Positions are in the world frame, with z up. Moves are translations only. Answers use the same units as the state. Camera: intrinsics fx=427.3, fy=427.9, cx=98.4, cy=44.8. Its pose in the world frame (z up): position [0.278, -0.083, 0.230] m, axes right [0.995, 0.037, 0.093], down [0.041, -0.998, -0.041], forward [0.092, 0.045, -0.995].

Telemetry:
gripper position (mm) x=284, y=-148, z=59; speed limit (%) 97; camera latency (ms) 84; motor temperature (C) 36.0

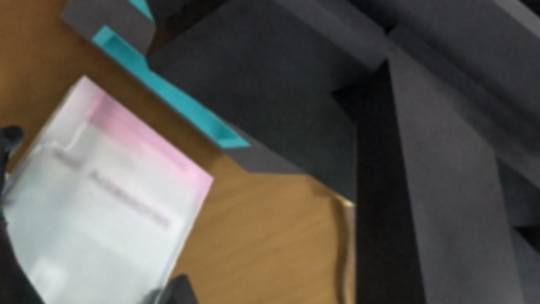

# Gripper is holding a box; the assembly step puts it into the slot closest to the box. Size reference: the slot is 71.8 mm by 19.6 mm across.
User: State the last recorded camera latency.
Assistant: 84 ms
